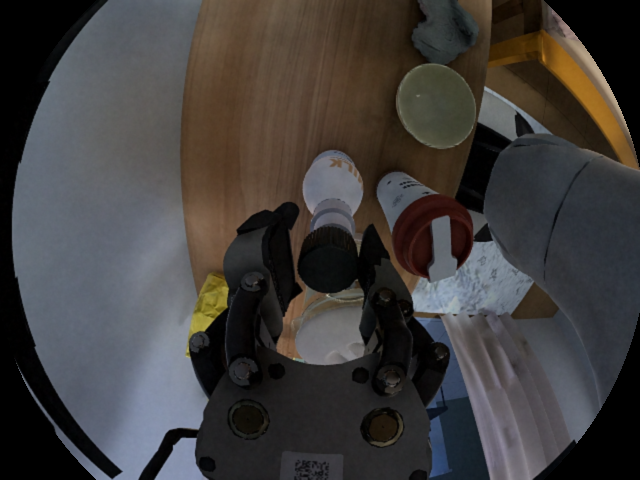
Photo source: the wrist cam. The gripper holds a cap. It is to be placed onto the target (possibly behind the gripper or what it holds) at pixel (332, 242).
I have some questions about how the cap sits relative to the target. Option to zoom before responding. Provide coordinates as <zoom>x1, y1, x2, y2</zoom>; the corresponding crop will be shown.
<zoom>270, 190, 380, 300</zoom>
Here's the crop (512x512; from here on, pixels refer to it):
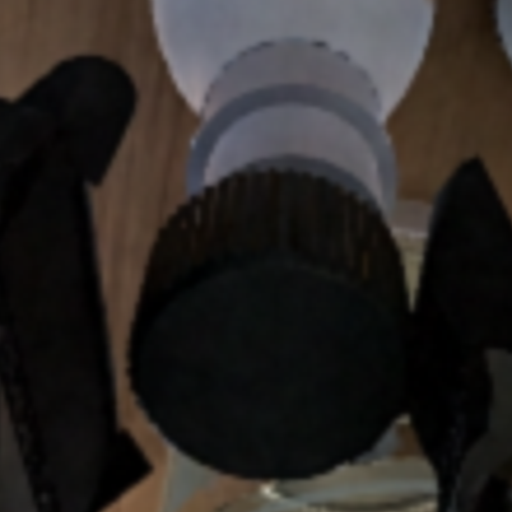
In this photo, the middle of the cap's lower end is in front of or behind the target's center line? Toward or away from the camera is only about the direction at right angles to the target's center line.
In front
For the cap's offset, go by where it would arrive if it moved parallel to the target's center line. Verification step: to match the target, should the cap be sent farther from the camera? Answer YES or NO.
YES
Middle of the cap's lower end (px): (275, 285)
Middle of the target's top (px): (291, 242)
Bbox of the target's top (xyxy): [195, 155, 386, 322]
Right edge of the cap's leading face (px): (404, 287)
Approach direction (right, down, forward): [0.05, -0.49, 0.87]
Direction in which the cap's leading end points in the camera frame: [0.05, -0.48, 0.87]
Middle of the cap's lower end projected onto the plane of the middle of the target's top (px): (277, 222)
